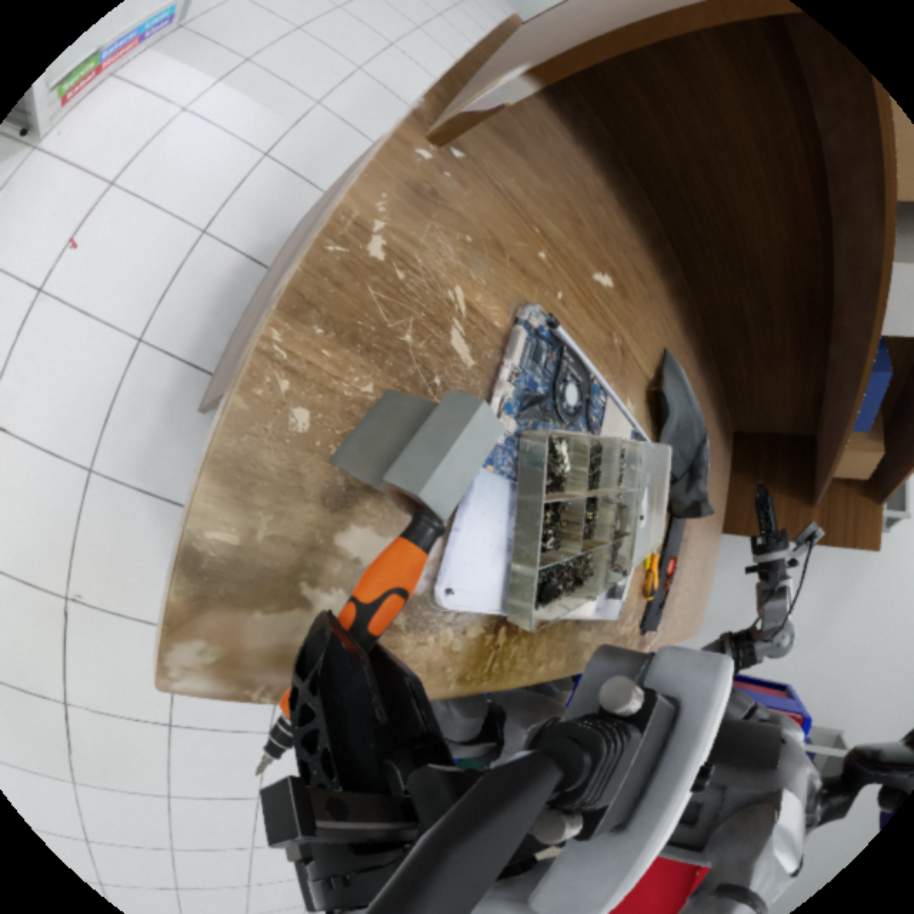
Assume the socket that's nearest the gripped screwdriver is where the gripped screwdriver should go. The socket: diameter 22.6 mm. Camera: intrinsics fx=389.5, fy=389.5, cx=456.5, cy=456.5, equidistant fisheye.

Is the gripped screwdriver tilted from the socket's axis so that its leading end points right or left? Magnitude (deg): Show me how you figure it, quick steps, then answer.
Leading end at [431, 518]
50 mm back along its center line: [362, 621]
If it were straight, that would be at [362, 621]
The difference has a component of 0.4 px left
At about 2.63 px/mm, that's 0.4 / 2.63 = 0.2 mm
Its tail end leans asin(0.2 / 50) = 0° that way
So: 0°
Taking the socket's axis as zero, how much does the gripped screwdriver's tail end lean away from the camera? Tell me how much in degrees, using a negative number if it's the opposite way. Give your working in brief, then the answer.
If it were straight, the gripped screwdriver would be seen about 75° from end-on
It's seen about 76° from end-on
Its tail end leans 76 - 75 = 1° away from the camera, so its leading end points toward the camera
So: 1
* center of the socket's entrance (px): [410, 505]
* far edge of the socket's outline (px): [407, 511]
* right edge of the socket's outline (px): [431, 520]
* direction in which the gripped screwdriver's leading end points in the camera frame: [0.52, -0.75, 0.40]
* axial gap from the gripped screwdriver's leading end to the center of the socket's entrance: 2.3 mm
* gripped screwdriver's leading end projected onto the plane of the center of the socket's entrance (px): [435, 513]
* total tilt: 1°
